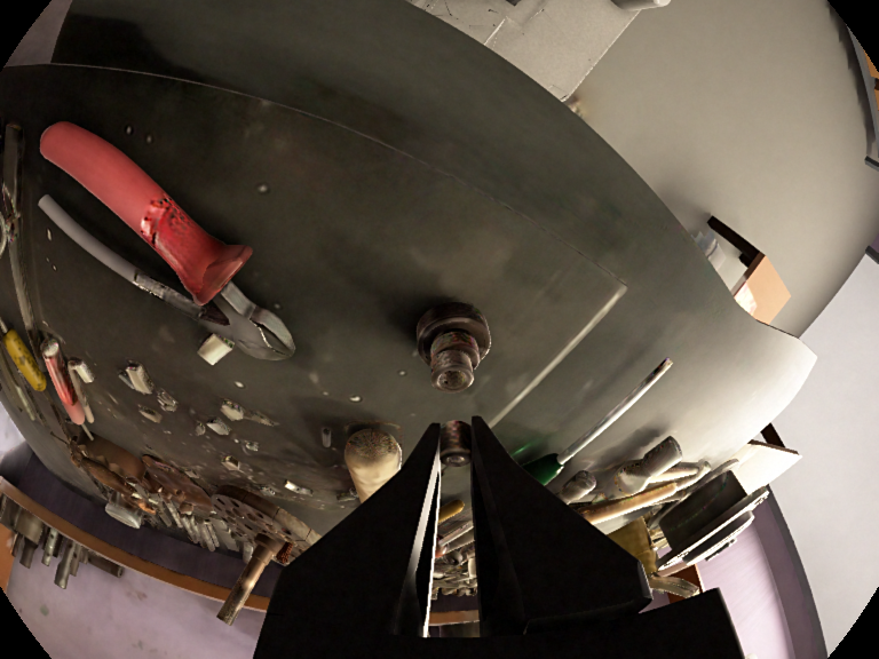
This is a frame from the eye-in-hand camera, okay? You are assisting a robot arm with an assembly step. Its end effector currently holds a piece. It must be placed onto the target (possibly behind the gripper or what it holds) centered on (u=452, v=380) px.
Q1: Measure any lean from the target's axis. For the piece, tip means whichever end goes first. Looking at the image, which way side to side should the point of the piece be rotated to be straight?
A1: Left
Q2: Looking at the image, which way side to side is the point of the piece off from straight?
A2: Right
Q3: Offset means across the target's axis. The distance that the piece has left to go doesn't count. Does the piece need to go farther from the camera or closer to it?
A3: Closer to the camera, by 1.8 mm.
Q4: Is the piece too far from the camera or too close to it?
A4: Too far from the camera, by 1.8 mm.
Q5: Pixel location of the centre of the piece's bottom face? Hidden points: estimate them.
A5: [455, 428]
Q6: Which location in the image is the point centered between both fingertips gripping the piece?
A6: [455, 432]
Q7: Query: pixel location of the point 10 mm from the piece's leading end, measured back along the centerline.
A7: [455, 454]
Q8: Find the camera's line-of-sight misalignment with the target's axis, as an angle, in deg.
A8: 49°
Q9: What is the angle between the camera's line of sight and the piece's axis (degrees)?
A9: 57°
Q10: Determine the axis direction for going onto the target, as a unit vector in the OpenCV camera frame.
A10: [-0.07, -0.64, 0.76]
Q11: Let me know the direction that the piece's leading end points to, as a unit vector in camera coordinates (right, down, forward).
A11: [0.02, -0.66, 0.75]
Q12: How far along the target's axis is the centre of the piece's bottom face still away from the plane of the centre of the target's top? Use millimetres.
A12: 19.9 mm
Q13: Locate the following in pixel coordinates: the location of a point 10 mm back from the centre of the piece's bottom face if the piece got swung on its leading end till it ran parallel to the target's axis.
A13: [458, 453]
